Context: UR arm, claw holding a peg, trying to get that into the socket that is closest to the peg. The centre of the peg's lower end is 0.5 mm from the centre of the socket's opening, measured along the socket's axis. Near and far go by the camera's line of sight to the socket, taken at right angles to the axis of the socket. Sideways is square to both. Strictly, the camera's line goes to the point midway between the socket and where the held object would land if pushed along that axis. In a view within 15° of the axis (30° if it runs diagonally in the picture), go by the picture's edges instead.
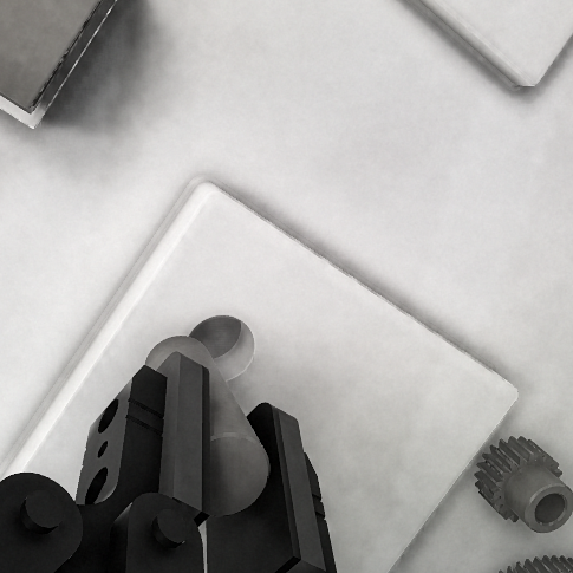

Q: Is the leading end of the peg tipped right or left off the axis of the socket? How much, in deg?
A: 1 degree left

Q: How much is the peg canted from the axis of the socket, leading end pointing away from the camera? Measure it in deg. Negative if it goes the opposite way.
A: 1

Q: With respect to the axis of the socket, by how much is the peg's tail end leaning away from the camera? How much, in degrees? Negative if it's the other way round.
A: -1

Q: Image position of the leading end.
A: (178, 367)

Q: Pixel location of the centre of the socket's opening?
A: (220, 349)

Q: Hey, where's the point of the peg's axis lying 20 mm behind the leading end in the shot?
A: (194, 403)

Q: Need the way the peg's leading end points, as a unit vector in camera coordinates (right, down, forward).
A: [-0.24, -0.23, 0.94]

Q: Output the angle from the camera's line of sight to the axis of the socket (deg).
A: 26

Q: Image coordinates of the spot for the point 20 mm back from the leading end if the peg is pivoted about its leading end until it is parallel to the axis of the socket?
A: (193, 406)

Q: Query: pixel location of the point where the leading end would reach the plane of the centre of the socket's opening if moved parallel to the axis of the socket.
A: (177, 366)

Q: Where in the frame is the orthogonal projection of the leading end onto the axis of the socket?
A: (220, 350)
